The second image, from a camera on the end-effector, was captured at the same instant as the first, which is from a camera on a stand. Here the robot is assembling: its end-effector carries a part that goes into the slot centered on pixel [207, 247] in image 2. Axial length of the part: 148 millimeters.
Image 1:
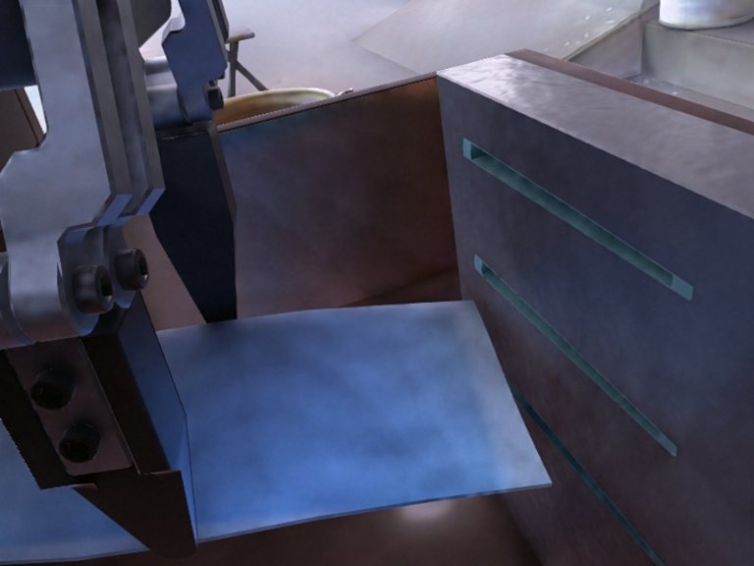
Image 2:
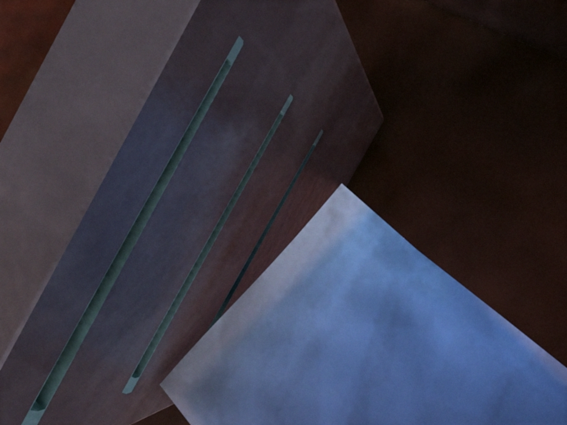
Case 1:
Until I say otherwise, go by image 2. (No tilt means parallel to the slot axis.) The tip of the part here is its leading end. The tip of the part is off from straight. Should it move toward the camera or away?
toward
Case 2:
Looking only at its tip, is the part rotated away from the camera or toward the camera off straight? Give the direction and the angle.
Away from the camera, 2.0°
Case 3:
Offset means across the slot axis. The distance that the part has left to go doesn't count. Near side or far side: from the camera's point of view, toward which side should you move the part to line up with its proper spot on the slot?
Near side
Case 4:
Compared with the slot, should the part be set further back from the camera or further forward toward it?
Further forward
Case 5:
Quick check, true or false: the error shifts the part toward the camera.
False
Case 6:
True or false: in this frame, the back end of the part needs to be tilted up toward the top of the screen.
True
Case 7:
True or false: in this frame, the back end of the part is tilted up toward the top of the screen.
False
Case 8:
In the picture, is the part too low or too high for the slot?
It's too low in the picture.
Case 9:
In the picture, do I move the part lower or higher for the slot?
Move it higher in the picture.
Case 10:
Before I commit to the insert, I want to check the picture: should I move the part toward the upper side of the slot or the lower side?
Move it toward the upper side in the picture.
